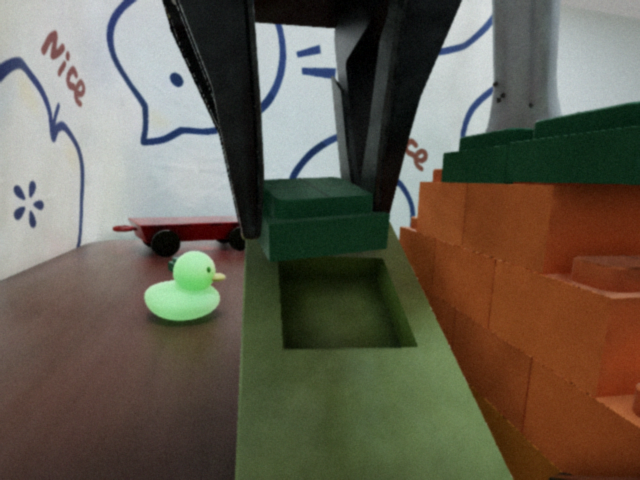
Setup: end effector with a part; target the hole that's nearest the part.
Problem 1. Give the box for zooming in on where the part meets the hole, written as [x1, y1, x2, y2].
[140, 90, 500, 450]
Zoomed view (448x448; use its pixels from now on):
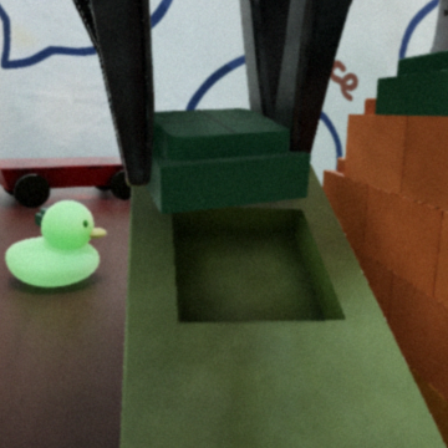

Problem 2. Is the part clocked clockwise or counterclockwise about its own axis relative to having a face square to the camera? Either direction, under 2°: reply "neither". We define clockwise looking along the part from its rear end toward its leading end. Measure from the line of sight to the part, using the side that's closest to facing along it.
Counterclockwise

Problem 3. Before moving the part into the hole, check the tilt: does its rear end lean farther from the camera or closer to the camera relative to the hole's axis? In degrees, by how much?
Farther, 16°

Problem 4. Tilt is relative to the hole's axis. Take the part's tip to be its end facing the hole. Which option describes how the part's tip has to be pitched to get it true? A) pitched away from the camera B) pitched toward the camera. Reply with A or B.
A

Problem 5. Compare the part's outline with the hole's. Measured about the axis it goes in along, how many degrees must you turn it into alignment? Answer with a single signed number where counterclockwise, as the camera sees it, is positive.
-11 degrees

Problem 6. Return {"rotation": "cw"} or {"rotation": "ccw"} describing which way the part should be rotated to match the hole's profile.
{"rotation": "cw"}

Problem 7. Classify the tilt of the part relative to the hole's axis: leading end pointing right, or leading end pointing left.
Right

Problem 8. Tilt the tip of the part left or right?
Left

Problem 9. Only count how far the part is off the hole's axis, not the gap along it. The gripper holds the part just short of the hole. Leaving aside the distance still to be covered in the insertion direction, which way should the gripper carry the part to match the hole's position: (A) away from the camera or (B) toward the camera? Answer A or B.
B

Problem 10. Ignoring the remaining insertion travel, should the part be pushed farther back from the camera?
No.

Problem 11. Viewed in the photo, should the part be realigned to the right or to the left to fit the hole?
Right

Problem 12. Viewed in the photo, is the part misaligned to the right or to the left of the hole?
Left

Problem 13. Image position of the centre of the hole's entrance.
[250, 257]

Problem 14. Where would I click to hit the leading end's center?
[213, 180]

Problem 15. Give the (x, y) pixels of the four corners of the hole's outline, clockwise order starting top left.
[170, 204], [302, 209], [346, 320], [178, 322]

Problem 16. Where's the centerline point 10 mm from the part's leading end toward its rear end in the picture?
[214, 138]

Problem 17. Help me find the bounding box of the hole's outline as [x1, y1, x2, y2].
[170, 204, 346, 322]

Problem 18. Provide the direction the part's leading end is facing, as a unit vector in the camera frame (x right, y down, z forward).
[-0.03, 0.94, 0.34]

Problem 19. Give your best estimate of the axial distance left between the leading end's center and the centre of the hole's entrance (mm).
12 mm

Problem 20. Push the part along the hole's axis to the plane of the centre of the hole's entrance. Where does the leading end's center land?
[206, 218]

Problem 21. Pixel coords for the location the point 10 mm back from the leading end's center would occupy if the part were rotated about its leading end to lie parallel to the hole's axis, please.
[220, 144]

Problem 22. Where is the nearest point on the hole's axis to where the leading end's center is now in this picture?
[260, 218]
